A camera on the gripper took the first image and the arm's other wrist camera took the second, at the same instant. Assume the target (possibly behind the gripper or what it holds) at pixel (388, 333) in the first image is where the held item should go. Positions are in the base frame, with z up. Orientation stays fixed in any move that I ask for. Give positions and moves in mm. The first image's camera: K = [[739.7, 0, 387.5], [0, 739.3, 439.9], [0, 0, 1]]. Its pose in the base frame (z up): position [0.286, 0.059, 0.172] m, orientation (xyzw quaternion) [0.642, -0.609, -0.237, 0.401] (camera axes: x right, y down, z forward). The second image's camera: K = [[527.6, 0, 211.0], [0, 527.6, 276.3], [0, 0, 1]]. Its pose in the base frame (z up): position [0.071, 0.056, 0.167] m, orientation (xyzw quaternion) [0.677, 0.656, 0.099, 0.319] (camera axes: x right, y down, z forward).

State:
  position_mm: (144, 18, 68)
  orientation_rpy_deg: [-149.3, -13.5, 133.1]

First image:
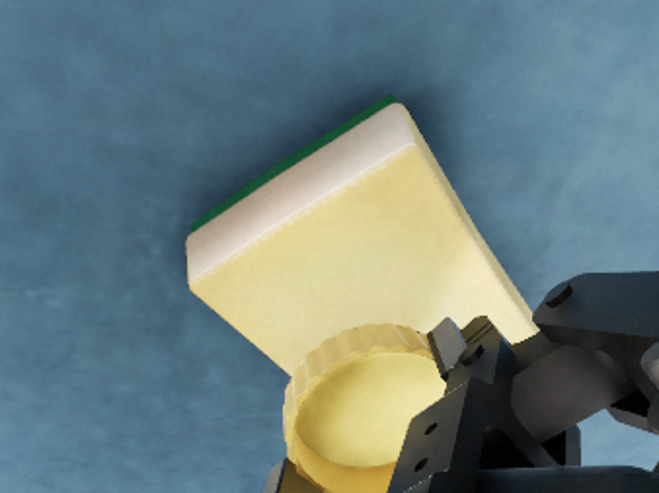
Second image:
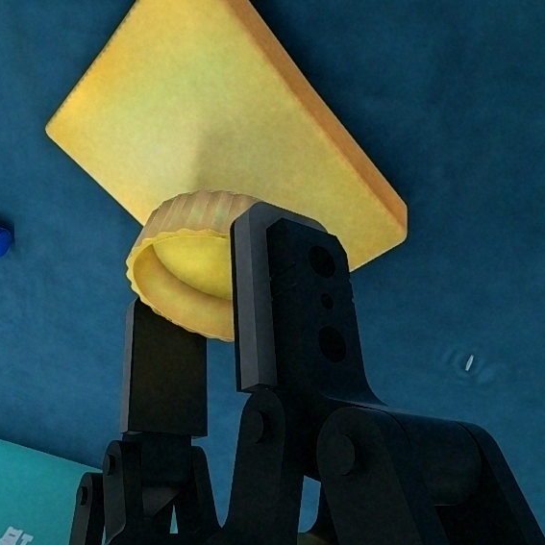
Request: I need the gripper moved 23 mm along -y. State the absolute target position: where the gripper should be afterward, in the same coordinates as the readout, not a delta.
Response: (144, -5, 68)
